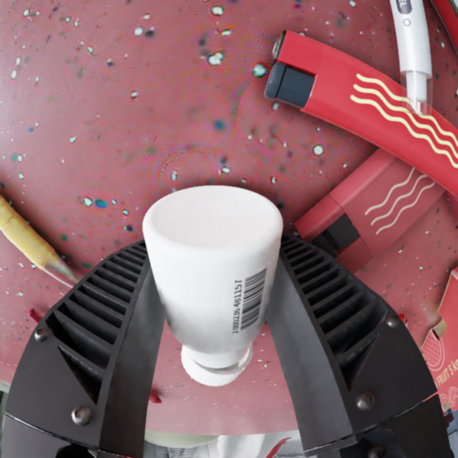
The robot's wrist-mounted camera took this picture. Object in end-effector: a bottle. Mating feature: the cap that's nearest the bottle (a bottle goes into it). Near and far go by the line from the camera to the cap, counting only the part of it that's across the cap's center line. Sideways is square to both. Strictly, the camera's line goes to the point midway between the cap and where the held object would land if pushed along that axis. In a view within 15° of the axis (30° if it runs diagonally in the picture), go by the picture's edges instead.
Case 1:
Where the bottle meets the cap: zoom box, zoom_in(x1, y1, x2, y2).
zoom_in(120, 200, 370, 450)
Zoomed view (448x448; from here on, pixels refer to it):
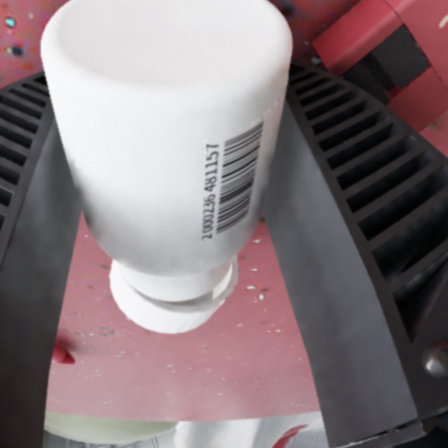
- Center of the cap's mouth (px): (179, 257)
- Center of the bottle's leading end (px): (174, 249)
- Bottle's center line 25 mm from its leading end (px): (171, 178)
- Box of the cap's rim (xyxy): [124, 213, 231, 306]
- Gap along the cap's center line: 6.9 mm
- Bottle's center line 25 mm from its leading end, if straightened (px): (208, 179)
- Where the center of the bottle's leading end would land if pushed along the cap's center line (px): (167, 263)
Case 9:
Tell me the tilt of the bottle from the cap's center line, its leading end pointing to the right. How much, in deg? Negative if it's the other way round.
14
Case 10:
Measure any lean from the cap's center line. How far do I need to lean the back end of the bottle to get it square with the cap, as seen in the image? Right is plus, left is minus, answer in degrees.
14°
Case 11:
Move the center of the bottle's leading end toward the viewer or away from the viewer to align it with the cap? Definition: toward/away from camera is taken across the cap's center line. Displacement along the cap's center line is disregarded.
Away
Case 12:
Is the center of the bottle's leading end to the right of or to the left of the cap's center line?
Left
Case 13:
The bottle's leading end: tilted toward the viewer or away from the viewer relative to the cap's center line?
Away
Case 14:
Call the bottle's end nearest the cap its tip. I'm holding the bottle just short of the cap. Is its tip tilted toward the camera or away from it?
Away from the camera.
